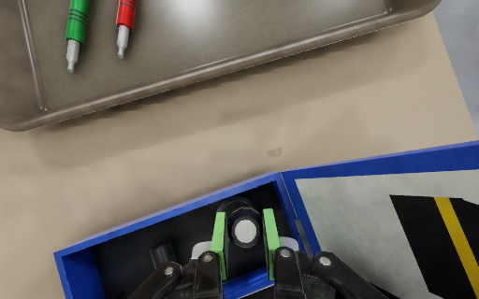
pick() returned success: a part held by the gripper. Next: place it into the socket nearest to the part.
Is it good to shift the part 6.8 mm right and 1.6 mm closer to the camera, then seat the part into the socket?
No. That move goes the wrong way. Tilt the part's rear end 5.8° farther from the camera, pivoting on its leading end. Move the part 6.8 mm left and 1.6 mm closer to the camera. Then slide it straight in.
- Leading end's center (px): (245, 224)
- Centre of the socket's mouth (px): (237, 219)
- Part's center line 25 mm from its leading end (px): (245, 231)
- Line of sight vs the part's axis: 10.7°
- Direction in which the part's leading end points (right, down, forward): [0.03, 0.17, 0.98]

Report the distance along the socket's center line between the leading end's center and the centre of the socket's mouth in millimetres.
Can't tell exactly at this size: roughly 1 to 20 mm. A closer look would help.
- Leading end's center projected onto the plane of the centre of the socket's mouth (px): (245, 222)
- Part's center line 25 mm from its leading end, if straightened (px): (245, 235)
